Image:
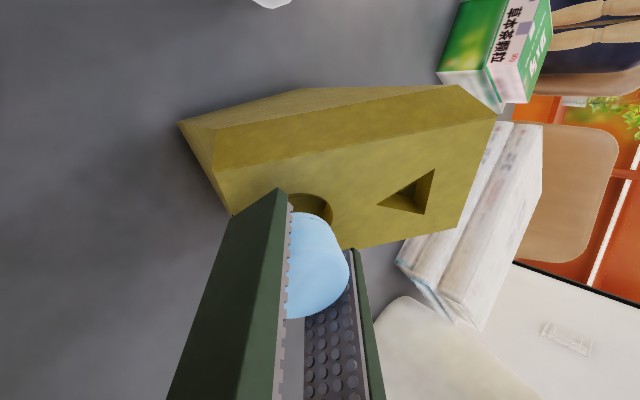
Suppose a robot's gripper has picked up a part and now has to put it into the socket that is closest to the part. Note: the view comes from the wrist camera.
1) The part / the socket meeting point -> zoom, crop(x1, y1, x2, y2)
crop(180, 160, 360, 340)
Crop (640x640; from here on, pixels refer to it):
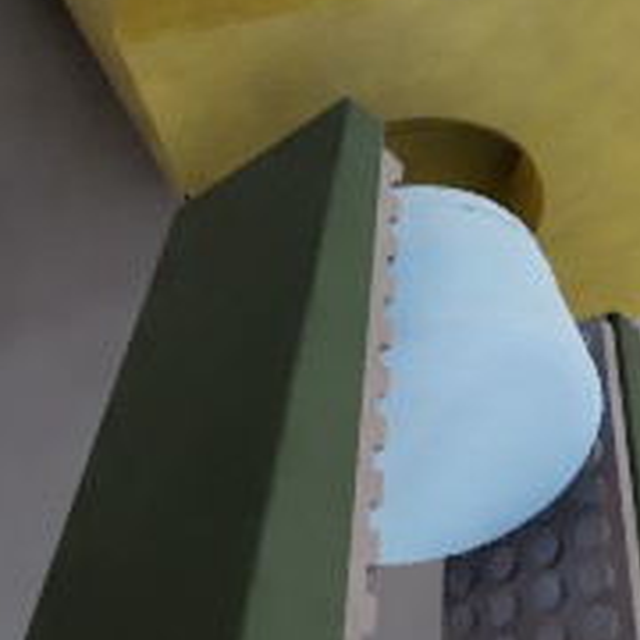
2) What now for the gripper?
Tilt the part's rear end 5.2° to the left and 10.6° further from the camera, pivoting on its leading end. Shift the part 3.0 mm to the right and 5.3 mm further from the camera. Then push it straight in.
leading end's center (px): (398, 312)
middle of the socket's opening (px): (411, 220)
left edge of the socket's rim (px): (273, 245)
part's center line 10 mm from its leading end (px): (419, 381)
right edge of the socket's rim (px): (544, 195)
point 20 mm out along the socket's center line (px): (437, 361)
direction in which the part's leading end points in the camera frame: [-0.27, -0.52, 0.81]
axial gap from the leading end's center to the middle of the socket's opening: 16.9 mm
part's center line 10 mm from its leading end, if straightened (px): (412, 396)
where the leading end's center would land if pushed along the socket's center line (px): (379, 193)
